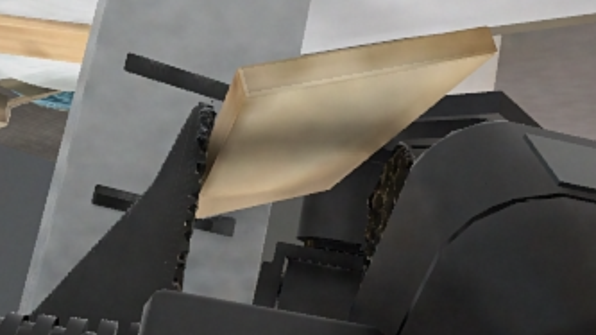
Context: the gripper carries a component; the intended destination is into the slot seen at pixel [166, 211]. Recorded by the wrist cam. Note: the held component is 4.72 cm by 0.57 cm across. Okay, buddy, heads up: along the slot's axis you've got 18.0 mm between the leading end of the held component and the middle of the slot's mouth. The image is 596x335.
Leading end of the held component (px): (257, 196)
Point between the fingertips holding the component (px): (298, 140)
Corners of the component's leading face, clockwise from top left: (181, 203), (325, 172), (330, 189), (186, 221)
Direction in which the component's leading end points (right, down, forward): [-0.18, 0.26, 0.95]
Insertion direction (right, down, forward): [-0.37, 0.09, 0.92]
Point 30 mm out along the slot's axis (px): (194, 206)
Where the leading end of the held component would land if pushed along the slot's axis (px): (237, 200)

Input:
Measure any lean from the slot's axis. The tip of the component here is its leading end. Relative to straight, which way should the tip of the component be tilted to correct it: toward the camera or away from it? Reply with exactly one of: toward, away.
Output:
toward

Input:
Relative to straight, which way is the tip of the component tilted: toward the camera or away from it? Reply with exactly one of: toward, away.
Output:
away

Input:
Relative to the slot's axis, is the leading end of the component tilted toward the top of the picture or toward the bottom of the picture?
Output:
Down

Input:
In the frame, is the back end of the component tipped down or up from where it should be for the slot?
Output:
up

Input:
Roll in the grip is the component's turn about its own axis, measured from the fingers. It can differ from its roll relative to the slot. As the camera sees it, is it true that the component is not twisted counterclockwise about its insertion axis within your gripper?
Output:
No

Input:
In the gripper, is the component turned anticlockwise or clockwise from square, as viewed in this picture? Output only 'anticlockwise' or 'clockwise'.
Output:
anticlockwise

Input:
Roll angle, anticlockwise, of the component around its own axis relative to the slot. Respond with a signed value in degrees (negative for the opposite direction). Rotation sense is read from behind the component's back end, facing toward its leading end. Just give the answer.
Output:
+24

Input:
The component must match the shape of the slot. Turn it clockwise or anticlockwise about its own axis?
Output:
Clockwise

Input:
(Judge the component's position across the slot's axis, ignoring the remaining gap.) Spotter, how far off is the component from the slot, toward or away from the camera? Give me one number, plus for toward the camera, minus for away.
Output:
-24.6 mm
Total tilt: 15°
